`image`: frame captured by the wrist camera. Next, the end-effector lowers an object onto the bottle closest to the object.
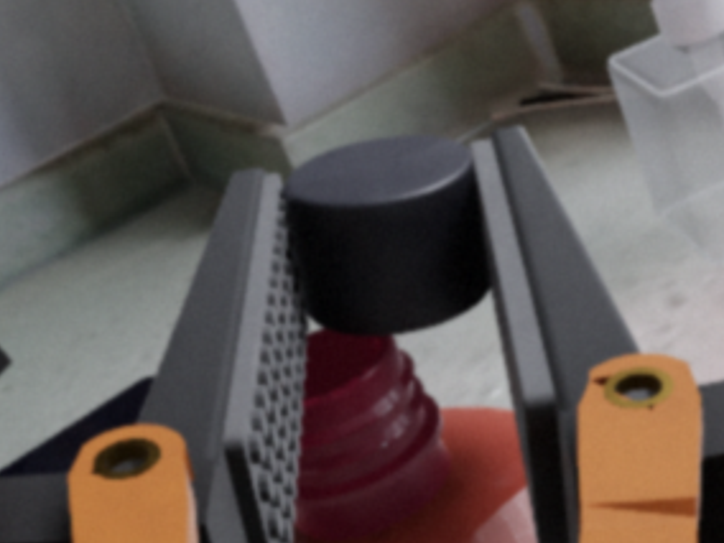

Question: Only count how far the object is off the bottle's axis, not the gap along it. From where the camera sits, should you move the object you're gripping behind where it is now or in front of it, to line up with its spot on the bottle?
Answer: In front

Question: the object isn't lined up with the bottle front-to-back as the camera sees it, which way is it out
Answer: back, away from the camera
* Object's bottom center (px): (399, 292)
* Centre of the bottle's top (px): (316, 364)
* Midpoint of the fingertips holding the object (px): (389, 226)
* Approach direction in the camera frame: [0.38, 0.91, 0.16]
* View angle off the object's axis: 65°
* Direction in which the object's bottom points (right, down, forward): [0.19, 0.97, 0.18]
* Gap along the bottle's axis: 3 mm
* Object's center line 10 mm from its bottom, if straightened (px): (373, 230)
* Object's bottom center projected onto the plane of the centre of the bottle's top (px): (406, 311)
